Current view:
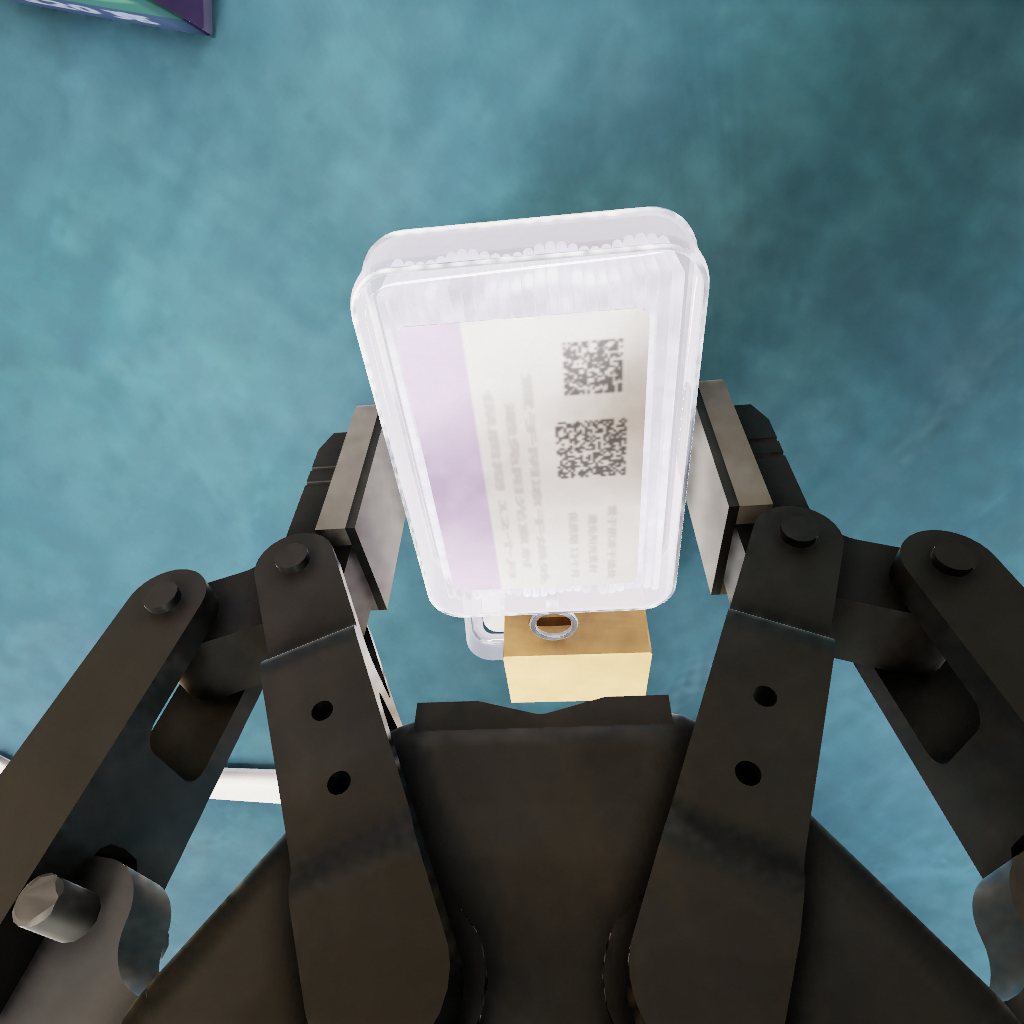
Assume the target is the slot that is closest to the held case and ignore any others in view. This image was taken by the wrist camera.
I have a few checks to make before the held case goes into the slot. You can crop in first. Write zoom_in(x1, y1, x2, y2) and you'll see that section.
zoom_in(450, 480, 660, 690)
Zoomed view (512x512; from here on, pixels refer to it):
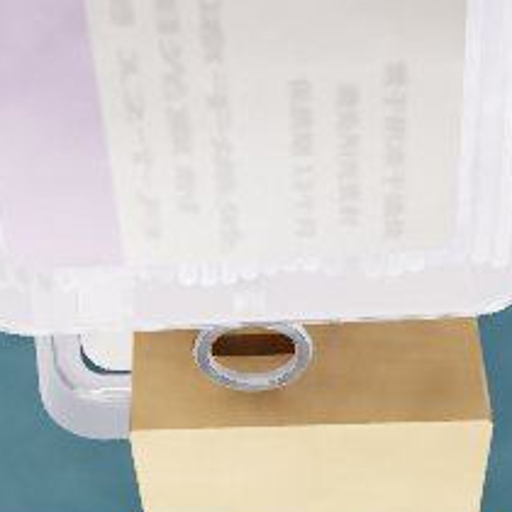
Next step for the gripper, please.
Tilt the held case's rear end 7 degrees closer to the camera, pivoting on its leading end. Shift the held case 0.62 cm farther from the camera. Then guide it straight in.
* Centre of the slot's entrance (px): (251,345)
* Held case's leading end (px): (256,387)
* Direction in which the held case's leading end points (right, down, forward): [0.10, 0.75, 0.65]
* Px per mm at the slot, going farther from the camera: 7.7
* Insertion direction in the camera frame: [0.08, 0.67, 0.74]
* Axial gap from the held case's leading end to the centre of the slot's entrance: 0.12 cm
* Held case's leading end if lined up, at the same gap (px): (250,339)
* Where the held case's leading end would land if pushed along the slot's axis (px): (256,393)
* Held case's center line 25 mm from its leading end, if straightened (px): (247,252)
